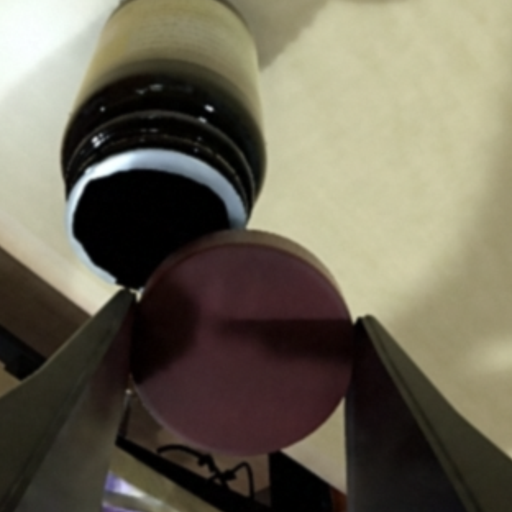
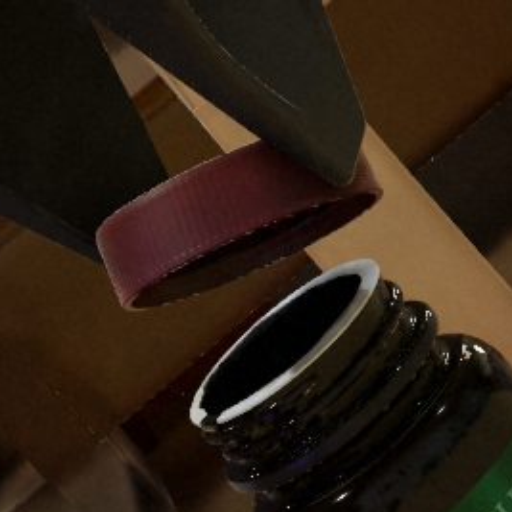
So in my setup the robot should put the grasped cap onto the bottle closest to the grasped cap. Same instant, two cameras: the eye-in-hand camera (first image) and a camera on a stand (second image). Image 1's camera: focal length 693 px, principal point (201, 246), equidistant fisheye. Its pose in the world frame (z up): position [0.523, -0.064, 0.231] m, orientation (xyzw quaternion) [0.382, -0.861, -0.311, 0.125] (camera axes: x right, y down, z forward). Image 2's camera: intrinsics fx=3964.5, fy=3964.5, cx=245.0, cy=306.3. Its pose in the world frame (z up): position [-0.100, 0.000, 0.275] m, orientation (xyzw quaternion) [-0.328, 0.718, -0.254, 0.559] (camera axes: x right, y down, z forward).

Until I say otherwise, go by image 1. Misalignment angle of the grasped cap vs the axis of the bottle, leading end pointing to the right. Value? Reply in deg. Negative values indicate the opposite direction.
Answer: 3
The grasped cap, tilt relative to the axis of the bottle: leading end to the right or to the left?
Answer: Right
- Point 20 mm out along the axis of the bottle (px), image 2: (195, 240)
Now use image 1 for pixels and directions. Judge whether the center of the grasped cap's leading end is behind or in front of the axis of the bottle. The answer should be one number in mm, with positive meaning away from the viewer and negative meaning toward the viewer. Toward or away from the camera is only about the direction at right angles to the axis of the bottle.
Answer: 10.3
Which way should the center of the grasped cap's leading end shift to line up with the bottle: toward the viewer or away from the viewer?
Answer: Toward
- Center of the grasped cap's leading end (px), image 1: (241, 335)
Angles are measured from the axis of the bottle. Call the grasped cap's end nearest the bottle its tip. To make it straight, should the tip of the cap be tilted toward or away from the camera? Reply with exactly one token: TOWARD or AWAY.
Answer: TOWARD
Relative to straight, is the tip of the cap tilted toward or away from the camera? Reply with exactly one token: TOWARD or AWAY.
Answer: AWAY
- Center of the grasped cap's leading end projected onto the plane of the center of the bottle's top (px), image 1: (240, 272)
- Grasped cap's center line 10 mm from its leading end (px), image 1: (242, 354)
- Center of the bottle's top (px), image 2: (281, 339)
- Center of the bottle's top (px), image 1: (154, 229)
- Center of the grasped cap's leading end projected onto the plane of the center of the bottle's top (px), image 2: (332, 342)
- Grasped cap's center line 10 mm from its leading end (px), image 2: (225, 188)
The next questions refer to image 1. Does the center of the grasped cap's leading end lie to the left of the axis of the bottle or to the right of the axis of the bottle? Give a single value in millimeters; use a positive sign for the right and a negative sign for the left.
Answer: 17.6
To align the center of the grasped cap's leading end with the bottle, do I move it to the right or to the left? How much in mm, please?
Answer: Left, 17.6 mm
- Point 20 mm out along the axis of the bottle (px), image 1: (146, 299)
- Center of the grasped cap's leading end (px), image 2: (254, 251)
